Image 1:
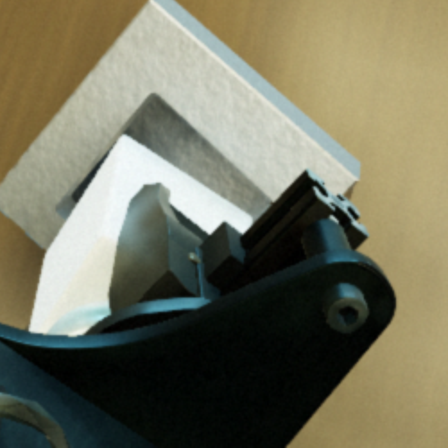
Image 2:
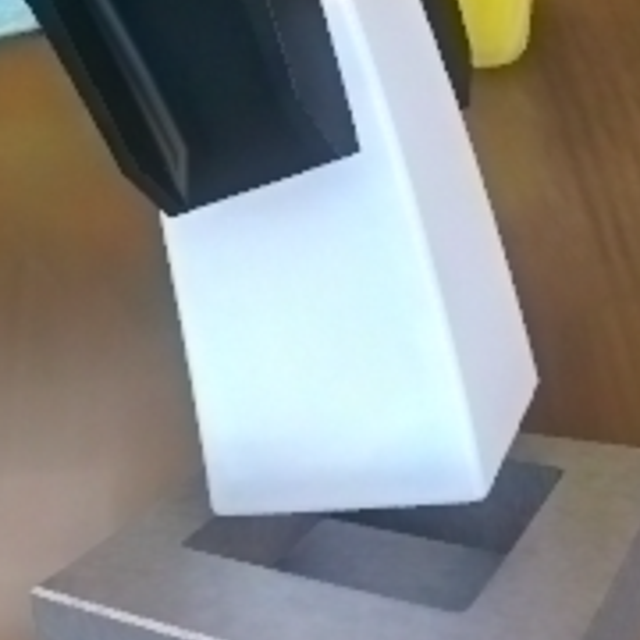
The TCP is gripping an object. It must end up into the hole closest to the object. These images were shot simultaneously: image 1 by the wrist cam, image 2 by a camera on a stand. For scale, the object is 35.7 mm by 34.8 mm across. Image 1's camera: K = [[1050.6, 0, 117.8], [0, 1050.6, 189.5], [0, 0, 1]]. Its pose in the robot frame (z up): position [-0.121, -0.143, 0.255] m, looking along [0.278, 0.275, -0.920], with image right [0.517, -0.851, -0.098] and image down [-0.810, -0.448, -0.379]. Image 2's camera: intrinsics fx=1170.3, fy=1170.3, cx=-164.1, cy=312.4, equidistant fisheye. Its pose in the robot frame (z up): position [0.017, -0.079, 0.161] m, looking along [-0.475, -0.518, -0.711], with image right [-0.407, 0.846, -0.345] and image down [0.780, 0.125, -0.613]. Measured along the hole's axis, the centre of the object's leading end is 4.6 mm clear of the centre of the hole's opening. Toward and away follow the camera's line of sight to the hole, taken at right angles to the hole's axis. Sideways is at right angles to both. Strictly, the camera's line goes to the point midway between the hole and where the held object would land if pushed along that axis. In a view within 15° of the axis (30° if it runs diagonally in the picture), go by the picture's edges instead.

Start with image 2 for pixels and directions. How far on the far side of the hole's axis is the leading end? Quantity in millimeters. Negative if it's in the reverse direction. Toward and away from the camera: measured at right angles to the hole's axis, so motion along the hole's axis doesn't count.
6.5

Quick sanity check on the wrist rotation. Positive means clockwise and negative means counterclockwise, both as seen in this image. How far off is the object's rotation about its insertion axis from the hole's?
-7°

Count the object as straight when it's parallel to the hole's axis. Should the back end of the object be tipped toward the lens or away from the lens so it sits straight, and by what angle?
Toward the lens, 3°

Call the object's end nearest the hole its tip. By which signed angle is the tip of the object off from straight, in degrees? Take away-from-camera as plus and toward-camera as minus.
-3°

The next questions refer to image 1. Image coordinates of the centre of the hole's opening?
(161, 206)

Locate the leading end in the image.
(147, 237)

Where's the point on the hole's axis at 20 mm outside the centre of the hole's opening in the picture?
(142, 227)

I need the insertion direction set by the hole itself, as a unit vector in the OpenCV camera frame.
[0.23, -0.21, 0.95]

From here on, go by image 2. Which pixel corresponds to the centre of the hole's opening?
(382, 507)

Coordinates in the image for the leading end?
(386, 450)

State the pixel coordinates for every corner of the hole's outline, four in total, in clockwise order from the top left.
(173, 548), (320, 430), (568, 465), (465, 614)

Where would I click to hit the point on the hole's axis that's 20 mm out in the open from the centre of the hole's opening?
(377, 350)

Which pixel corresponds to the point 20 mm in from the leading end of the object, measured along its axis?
(350, 297)

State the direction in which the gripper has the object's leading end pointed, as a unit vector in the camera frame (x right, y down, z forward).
[0.32, 0.94, 0.11]

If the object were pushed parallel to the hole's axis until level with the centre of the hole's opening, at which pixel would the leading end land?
(386, 484)

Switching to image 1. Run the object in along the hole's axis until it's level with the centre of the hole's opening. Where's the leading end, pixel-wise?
(151, 232)

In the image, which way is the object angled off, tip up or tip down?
Tip up

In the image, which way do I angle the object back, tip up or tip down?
Tip down
